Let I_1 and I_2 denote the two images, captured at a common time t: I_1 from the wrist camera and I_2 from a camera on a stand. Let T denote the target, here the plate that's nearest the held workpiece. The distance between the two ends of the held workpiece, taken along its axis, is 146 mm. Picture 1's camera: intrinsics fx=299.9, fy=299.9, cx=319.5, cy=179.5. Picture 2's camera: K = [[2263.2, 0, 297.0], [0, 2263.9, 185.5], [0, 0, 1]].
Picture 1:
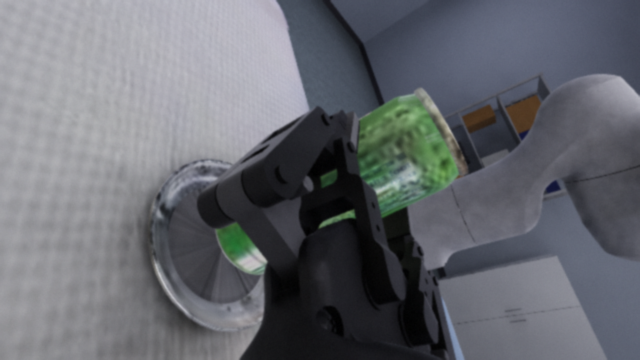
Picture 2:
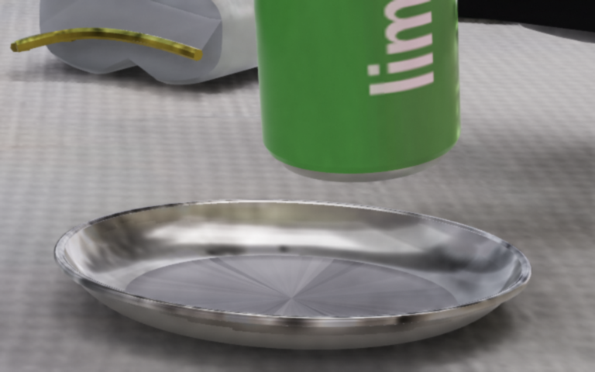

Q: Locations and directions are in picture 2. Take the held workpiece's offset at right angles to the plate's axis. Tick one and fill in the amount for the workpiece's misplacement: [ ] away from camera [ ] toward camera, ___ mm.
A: Away from camera, 11 mm

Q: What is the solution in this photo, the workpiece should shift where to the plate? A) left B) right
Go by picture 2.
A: A

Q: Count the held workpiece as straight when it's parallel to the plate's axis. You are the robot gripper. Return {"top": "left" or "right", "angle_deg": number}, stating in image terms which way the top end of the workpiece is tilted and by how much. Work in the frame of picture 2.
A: {"top": "left", "angle_deg": 5}

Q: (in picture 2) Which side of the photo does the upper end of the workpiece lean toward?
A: The left.

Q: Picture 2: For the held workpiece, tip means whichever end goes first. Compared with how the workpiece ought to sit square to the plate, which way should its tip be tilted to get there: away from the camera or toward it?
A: Toward it

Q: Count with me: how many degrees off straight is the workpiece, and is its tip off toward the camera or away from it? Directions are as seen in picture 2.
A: 9 degrees, away from the camera.
